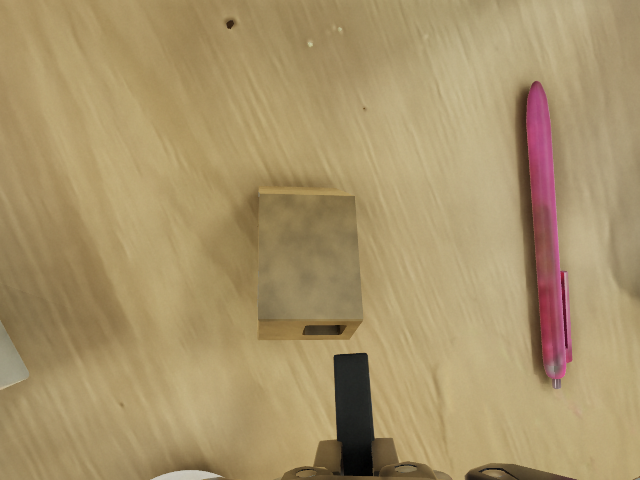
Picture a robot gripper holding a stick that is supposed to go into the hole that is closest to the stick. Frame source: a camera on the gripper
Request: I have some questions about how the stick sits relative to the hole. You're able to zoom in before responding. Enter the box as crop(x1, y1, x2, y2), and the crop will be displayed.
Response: crop(250, 280, 450, 480)
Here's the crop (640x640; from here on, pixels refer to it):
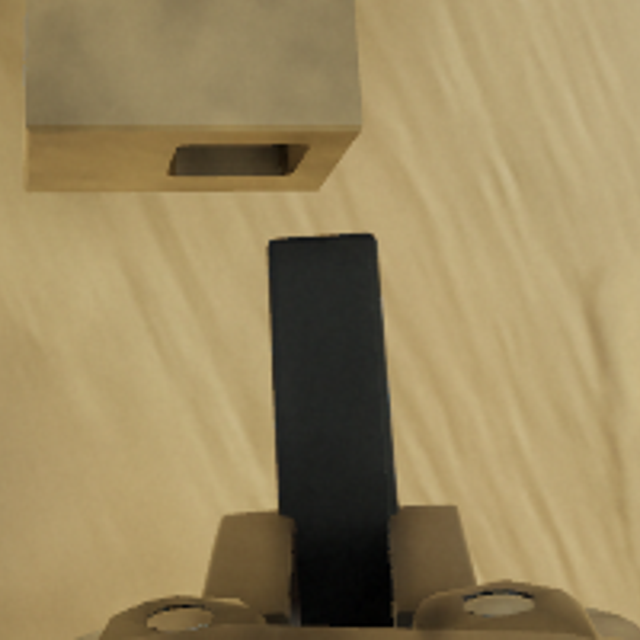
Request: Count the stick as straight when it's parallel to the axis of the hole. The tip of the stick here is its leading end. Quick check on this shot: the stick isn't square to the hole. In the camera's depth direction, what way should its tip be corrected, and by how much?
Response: Toward the camera, 6°
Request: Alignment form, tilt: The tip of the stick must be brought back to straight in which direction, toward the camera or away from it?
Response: The tip must be brought back 6° toward the camera.
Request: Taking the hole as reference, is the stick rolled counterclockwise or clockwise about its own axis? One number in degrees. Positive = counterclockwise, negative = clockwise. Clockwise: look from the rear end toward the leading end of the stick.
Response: 12
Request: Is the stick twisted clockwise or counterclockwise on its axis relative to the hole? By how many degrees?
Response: 12° counterclockwise
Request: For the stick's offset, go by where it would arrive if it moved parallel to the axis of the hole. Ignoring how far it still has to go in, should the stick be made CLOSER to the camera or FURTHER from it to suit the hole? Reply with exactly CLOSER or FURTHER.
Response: CLOSER
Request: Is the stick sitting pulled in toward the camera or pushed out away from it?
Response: Pushed out away from the camera, 4.9 mm.
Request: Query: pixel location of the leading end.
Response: (323, 247)
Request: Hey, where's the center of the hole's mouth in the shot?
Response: (236, 160)
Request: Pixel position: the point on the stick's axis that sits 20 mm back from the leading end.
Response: (336, 448)
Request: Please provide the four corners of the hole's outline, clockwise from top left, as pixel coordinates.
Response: (176, 144), (311, 144), (291, 175), (165, 176)
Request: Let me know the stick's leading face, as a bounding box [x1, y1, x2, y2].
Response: [264, 228, 379, 266]
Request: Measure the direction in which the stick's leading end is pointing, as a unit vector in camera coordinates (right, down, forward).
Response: [-0.03, -0.87, 0.49]
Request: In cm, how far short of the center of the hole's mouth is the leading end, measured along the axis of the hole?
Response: 0.83 cm
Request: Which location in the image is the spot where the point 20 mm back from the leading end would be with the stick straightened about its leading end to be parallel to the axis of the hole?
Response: (335, 451)
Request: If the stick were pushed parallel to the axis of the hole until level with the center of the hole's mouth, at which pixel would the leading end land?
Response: (318, 168)
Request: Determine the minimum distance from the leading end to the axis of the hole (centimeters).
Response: 0.98
